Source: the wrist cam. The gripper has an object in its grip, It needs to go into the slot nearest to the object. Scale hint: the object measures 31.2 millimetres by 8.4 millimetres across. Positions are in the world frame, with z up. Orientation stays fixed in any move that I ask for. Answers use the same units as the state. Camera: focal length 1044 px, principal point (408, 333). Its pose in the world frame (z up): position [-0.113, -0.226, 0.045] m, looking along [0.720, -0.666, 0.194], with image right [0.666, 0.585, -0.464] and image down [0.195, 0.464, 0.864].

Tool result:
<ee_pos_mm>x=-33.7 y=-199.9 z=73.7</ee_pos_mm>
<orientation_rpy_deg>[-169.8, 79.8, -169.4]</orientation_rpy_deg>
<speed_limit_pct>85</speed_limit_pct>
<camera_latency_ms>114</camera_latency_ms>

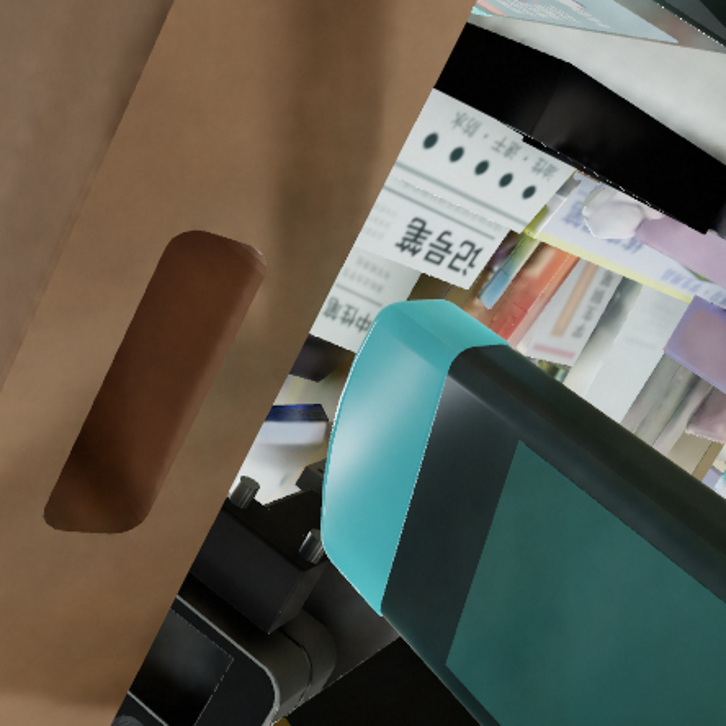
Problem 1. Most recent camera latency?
114 ms

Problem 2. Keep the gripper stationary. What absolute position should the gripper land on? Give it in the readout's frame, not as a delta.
x=-33.7 y=-199.9 z=73.7
